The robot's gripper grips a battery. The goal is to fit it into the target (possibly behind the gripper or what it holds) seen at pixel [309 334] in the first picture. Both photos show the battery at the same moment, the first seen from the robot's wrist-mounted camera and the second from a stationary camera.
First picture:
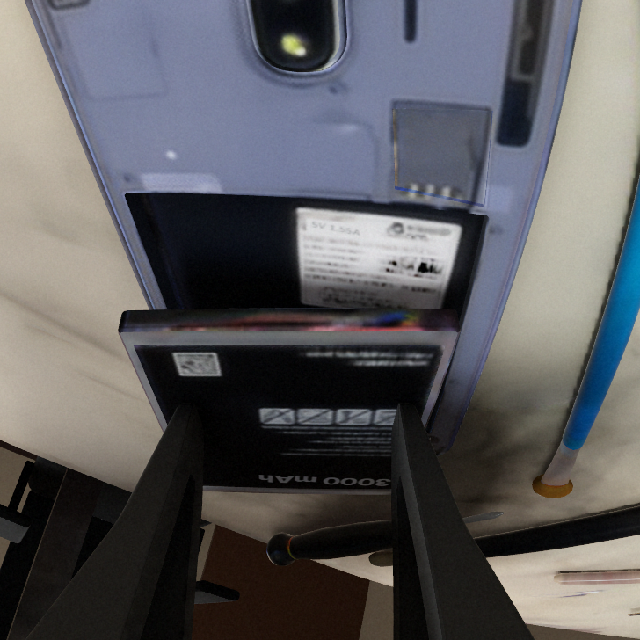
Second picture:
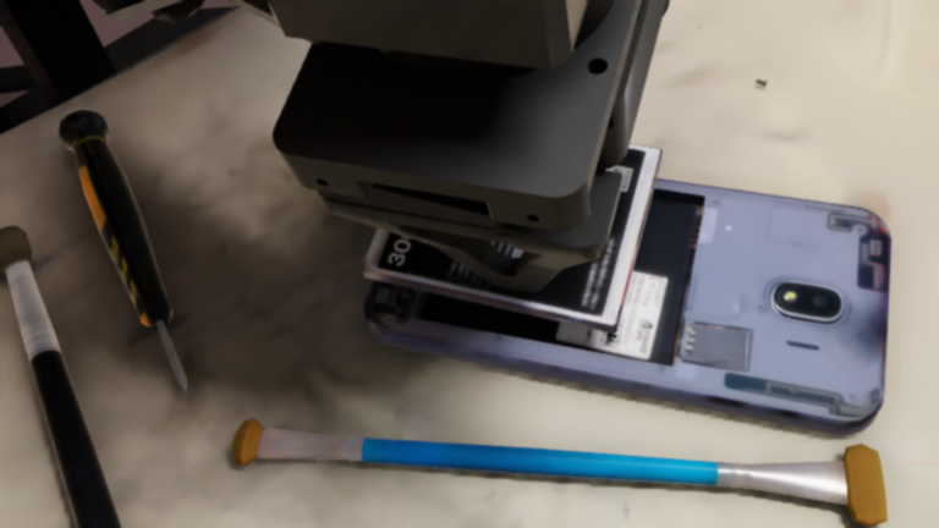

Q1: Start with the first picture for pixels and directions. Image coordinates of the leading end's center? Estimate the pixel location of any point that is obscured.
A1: (292, 414)
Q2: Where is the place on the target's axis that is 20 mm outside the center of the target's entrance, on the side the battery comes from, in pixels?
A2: (293, 412)
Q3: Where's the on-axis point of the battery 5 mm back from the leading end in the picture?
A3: (292, 432)
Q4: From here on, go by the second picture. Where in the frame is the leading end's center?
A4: (514, 217)
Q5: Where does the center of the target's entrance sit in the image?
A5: (563, 255)
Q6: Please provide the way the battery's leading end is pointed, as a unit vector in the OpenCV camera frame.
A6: [0.13, 0.46, 0.88]
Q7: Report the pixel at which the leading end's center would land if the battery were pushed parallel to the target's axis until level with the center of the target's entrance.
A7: (516, 240)
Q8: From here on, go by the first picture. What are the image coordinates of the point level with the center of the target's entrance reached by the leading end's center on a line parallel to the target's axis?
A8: (301, 372)
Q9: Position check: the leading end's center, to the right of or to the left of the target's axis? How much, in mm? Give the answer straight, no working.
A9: Left, 0.1 mm
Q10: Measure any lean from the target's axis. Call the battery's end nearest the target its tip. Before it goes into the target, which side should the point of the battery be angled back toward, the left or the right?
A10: It should be angled back toward the right.
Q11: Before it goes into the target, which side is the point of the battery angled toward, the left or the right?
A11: It's angled toward the left.
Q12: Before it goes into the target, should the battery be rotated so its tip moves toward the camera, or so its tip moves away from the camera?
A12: It should be rotated so its tip moves toward the camera.
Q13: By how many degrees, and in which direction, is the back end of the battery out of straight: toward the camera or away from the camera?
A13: 2.0°, toward the camera
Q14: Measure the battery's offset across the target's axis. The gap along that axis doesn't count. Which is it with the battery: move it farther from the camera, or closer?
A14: Move it closer to the camera, 16.3 mm.
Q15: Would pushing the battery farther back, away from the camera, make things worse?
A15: Yes
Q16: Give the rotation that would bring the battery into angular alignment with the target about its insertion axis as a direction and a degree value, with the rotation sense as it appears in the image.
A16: anticlockwise 2.2 deg
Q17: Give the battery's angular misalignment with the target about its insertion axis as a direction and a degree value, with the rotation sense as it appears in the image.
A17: clockwise 2.2 deg
